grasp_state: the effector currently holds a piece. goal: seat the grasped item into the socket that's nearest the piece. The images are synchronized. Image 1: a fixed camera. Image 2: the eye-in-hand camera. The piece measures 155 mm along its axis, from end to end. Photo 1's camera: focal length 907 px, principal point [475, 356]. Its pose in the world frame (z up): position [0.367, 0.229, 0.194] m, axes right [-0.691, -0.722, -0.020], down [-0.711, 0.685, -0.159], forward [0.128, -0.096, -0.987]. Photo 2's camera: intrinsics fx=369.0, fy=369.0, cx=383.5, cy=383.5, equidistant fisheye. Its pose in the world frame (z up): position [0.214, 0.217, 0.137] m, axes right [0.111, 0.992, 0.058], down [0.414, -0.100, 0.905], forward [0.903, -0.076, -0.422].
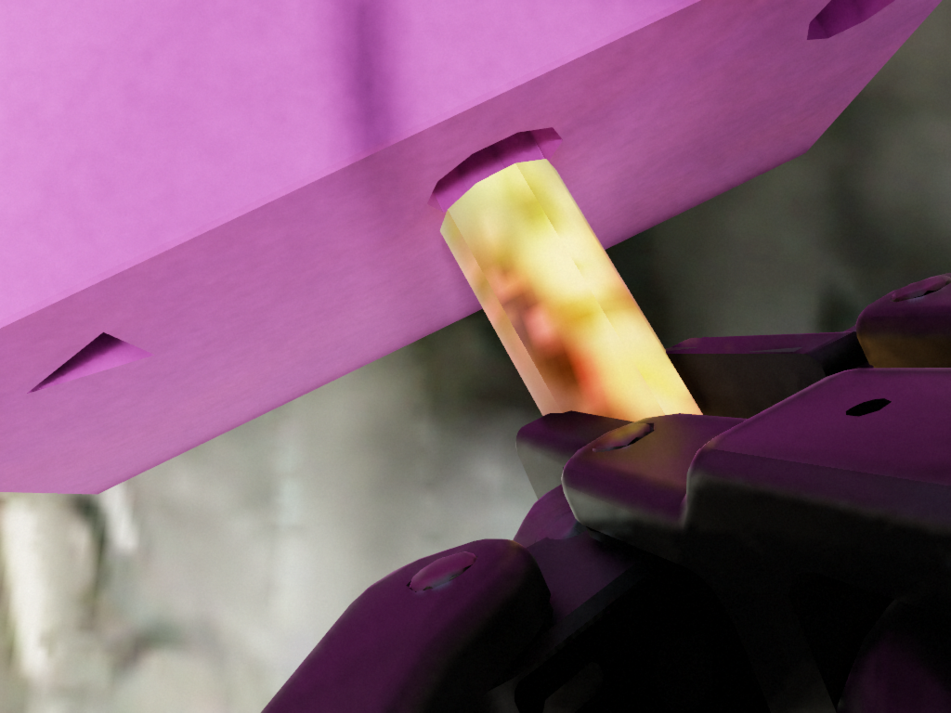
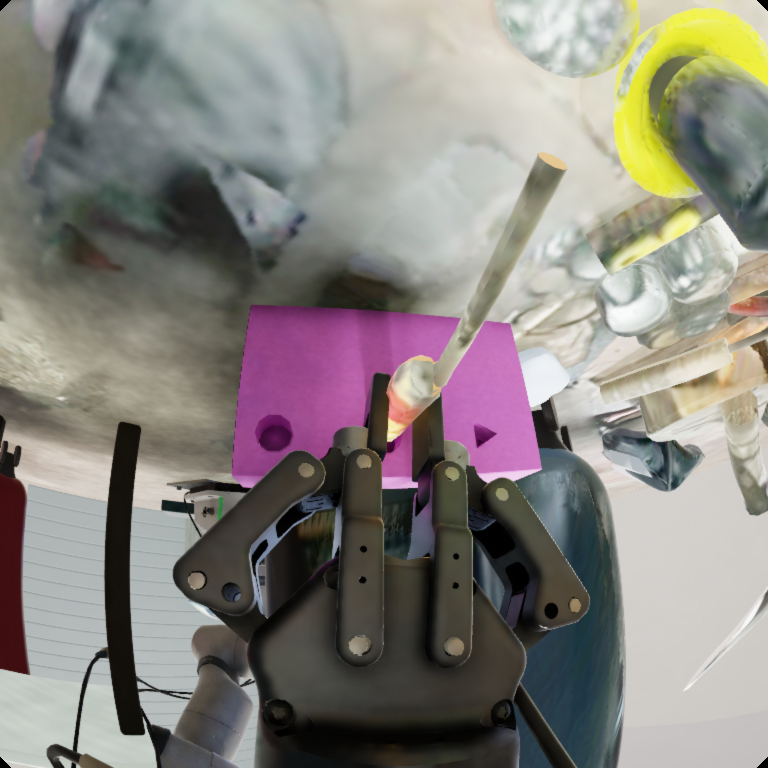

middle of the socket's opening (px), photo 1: [495, 171]
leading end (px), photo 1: [497, 198]
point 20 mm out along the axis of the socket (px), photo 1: [564, 305]
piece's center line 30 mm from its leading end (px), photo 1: [607, 389]
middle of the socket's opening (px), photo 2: [384, 434]
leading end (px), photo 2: [385, 425]
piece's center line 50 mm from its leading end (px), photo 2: [406, 391]
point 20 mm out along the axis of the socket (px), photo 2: [392, 422]
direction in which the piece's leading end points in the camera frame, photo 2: [-0.16, 0.37, 0.91]
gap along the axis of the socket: 2.0 mm
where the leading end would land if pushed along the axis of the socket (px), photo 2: [384, 426]
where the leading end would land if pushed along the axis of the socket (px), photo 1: [490, 186]
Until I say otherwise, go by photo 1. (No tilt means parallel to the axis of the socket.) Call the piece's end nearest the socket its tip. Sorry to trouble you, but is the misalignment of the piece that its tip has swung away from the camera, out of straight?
Yes
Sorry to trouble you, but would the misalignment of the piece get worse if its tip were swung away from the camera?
Yes
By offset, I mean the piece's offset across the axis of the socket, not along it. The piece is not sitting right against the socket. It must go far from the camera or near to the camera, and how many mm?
Near to the camera, by 4.4 mm.
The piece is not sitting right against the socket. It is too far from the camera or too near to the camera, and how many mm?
Too far from the camera, by 4.4 mm.
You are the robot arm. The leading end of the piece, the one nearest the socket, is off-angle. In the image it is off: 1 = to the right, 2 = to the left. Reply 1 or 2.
2
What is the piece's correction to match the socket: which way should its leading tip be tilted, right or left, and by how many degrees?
Right, 3 degrees
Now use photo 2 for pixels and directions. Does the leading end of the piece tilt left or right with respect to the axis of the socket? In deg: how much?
right, 2°
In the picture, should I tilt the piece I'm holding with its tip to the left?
Yes
